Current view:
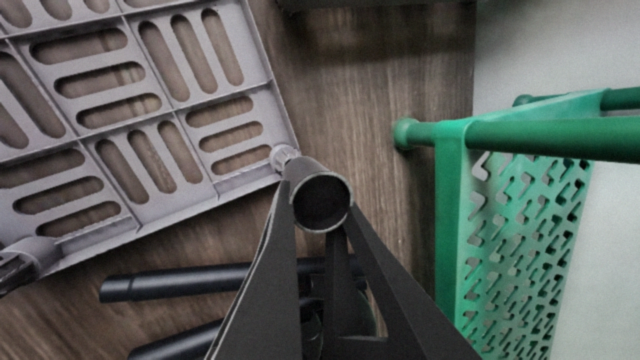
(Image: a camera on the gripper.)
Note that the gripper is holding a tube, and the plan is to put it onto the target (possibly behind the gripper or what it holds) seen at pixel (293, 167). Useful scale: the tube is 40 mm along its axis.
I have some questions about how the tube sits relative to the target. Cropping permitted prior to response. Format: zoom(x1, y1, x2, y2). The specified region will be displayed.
zoom(240, 140, 340, 240)
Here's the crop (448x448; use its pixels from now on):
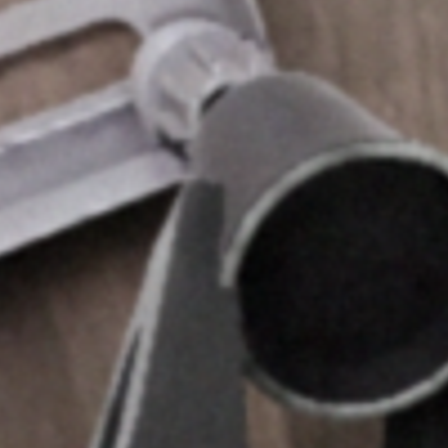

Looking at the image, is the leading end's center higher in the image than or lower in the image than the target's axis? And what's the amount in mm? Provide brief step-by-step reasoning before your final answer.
Leading end at (277, 155), target at (237, 121)
Gap along the axis ≈ 24.7 mm
Pushed straight on, it lands at (239, 121)
Its miss has a component of 0.5 px down in the image
Scale that way ≈ 6.45 px/mm
Offset = 0.5 / 6.45 = 0.1 mm
Final answer: 0.1 mm lower

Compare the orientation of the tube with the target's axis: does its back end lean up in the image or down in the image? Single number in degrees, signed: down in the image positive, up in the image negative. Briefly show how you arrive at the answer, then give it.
Leading end at (277, 155)
30 mm back along its center line: (341, 245)
If it were straight, that would be at (350, 217)
The difference has a component of 27.9 px down in the image
At about 9.6 px/mm, that's 27.9 / 9.6 = 2.9 mm
Its back end leans asin(2.9 / 30) = 6° that way, so its leading end points up in the image
Final answer: +6

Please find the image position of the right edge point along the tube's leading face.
(361, 149)

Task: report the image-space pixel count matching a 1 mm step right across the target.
6.5

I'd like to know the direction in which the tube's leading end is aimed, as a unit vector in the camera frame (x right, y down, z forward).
[-0.29, -0.32, 0.90]

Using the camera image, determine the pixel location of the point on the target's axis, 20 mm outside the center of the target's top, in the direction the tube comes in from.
(267, 147)

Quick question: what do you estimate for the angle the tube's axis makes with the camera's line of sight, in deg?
22

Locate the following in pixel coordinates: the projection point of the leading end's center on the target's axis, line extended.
(275, 154)
